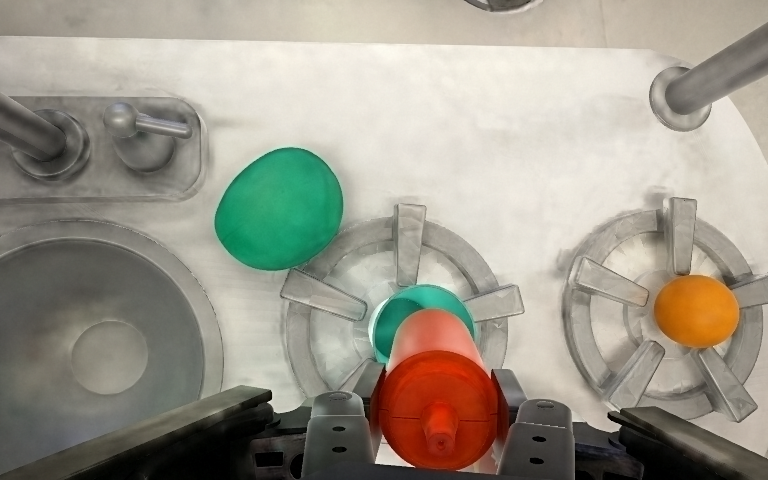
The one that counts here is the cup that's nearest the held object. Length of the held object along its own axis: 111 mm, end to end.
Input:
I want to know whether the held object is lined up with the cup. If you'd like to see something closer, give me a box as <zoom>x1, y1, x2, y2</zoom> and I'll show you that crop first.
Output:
<zoom>300, 170, 610, 480</zoom>
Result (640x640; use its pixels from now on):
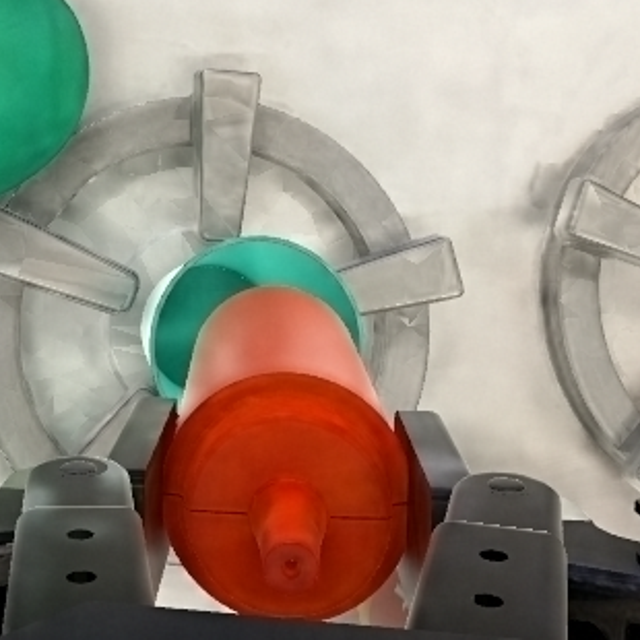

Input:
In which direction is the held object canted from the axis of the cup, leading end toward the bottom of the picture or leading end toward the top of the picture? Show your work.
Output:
Leading end at [274, 366]
50 mm back along its center line: [280, 430]
If it were straight, that would be at [339, 392]
The difference has a component of 38.4 px toward the bottom of the picture
At about 6.05 px/mm, that's 38.4 / 6.05 = 6.3 mm
Its tail end leans asin(6.3 / 50) = 7° that way, so its leading end points toward the top of the picture
=> up

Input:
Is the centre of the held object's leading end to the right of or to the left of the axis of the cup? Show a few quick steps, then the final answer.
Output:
Leading end at [274, 366], cup at [258, 345]
Gap along the axis ≈ 10.3 mm
Pushed straight in, it lands at [263, 362]
Its miss has a component of 5.2 px to the right
Scale that way ≈ 4.44 px/mm
Offset = 5.2 / 4.44 = 1.2 mm
=> right

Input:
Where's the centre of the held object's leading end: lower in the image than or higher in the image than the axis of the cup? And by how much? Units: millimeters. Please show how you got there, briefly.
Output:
Leading end at [274, 366], cup at [258, 345]
Gap along the axis ≈ 10.3 mm
Pushed straight in, it lands at [263, 362]
Its miss has a component of 16.4 px toward the bottom of the picture
Scale that way ≈ 4.59 px/mm
Offset = 16.4 / 4.59 = 3.6 mm
=> lower, 3.6 mm

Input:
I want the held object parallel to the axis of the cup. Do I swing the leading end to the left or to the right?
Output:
left

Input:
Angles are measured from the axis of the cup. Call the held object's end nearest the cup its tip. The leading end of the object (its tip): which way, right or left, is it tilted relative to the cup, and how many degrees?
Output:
Right, 12°

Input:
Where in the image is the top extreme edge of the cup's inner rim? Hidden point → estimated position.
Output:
[257, 240]

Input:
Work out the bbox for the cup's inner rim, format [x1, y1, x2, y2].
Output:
[155, 241, 359, 452]

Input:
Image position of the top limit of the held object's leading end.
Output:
[273, 284]

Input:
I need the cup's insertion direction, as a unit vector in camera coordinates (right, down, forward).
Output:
[-0.13, 0.10, 0.99]

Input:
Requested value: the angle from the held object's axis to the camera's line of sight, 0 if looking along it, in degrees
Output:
12°

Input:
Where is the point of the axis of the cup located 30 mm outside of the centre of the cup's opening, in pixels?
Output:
[290, 356]
